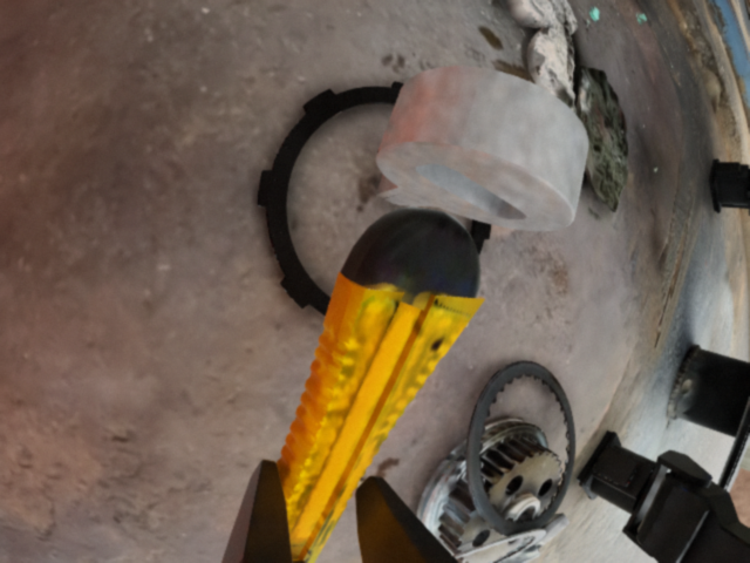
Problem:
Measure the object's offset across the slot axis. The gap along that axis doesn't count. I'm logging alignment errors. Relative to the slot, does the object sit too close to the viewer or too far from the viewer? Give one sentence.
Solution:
It sits too close to the viewer.
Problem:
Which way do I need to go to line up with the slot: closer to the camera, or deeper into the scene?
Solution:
Deeper into the scene.
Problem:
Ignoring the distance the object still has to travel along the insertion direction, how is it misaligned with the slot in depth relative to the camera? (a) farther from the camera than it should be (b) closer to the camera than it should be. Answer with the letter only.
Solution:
b
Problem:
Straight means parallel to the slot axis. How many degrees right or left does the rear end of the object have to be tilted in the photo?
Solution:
6° right.
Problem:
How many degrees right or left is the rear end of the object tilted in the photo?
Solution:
6° left.
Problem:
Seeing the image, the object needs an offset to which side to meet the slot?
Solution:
The right
